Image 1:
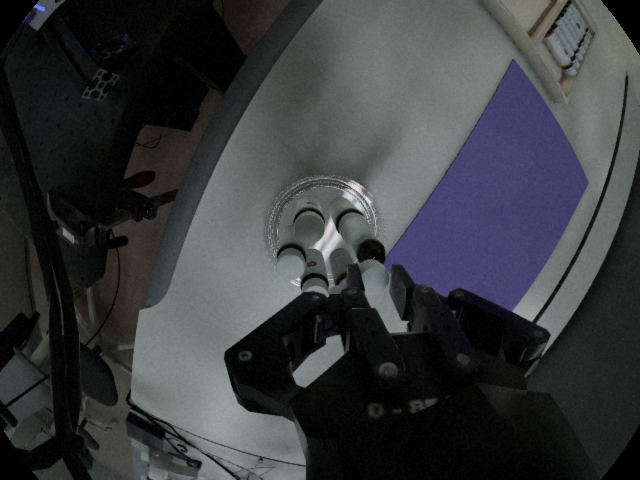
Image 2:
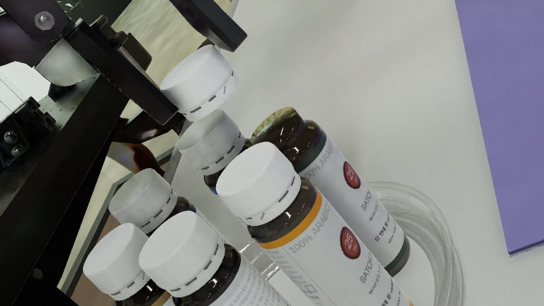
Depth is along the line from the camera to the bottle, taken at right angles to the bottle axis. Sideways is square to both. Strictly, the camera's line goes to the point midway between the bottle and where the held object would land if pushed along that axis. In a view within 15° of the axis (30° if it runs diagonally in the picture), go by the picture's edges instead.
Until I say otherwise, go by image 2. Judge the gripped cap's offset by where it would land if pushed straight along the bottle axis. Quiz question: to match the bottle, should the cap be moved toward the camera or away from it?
Away from it
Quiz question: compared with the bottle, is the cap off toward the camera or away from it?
Toward it
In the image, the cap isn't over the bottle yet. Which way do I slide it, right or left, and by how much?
Right, 9 mm
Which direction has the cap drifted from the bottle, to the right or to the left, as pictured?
It has drifted to the left.
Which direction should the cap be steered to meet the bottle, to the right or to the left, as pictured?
It should be steered to the right.
